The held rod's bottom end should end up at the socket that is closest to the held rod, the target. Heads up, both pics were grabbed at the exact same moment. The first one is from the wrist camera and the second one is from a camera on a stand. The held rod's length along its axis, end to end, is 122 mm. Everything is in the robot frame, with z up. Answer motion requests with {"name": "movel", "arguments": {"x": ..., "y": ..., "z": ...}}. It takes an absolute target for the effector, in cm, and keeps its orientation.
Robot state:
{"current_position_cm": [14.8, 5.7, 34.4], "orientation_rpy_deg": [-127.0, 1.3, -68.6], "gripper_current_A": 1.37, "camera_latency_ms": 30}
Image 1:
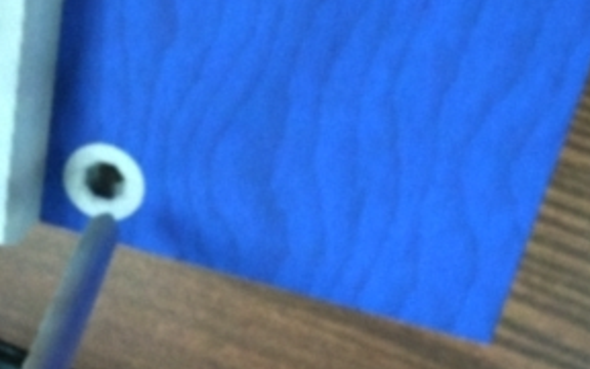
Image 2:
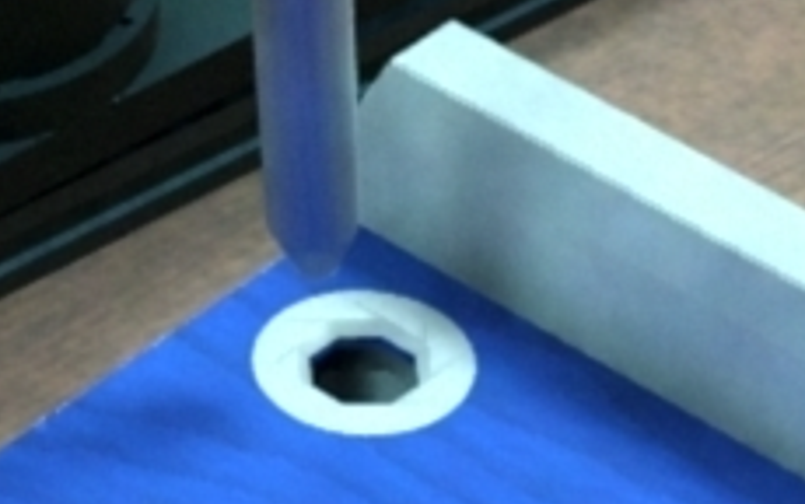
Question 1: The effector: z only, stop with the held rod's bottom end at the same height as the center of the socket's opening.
{"name": "movel", "arguments": {"x": 14.8, "y": 5.7, "z": 33.2}}
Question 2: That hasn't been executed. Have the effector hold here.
{"name": "movel", "arguments": {"x": 14.8, "y": 5.7, "z": 34.4}}
